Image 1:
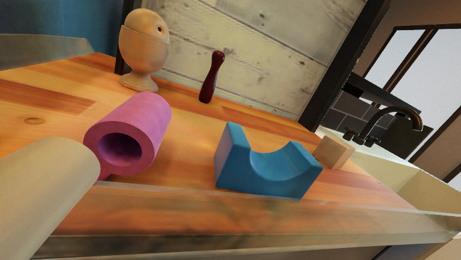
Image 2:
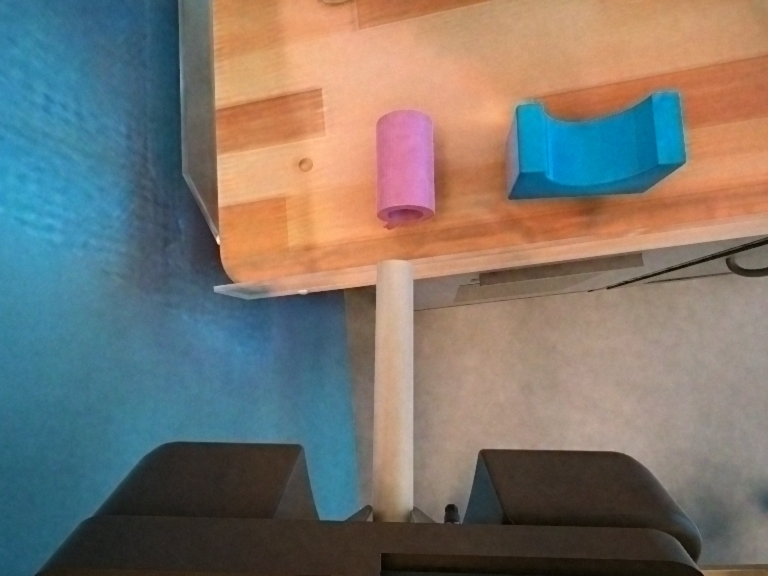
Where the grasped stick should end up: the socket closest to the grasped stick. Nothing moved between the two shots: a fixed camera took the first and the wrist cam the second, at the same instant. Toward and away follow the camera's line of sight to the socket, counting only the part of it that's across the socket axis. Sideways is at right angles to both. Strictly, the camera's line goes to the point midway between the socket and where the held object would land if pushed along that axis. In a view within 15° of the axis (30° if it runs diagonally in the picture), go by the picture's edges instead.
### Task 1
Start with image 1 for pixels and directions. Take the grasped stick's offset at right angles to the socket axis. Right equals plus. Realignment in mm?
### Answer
8.3 mm
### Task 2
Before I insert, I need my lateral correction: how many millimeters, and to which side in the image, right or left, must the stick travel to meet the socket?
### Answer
8.3 mm, right
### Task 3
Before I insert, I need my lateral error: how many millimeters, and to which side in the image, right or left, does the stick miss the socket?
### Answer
8.3 mm, left
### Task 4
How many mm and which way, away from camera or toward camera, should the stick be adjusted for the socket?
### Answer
8.9 mm away from the camera.
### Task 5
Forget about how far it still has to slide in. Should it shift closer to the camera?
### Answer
No
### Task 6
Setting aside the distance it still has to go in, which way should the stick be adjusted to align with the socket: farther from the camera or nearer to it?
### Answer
Farther
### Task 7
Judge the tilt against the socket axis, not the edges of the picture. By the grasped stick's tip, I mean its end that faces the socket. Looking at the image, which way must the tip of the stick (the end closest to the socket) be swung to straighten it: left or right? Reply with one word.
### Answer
left
